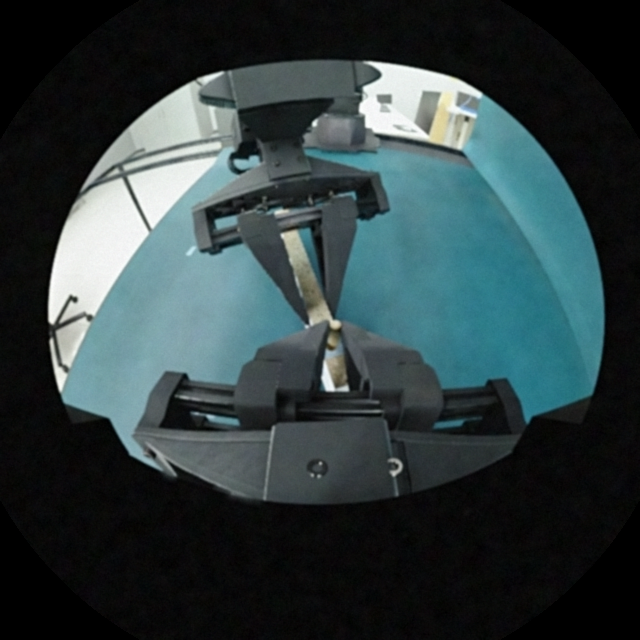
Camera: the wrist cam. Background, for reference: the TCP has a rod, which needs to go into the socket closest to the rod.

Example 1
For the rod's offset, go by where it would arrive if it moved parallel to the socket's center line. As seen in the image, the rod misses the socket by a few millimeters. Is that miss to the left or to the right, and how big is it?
To the right, 1.8 mm
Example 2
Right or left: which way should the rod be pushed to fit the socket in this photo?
It should be pushed to the left.
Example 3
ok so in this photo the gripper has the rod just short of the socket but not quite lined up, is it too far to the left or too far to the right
too far to the right
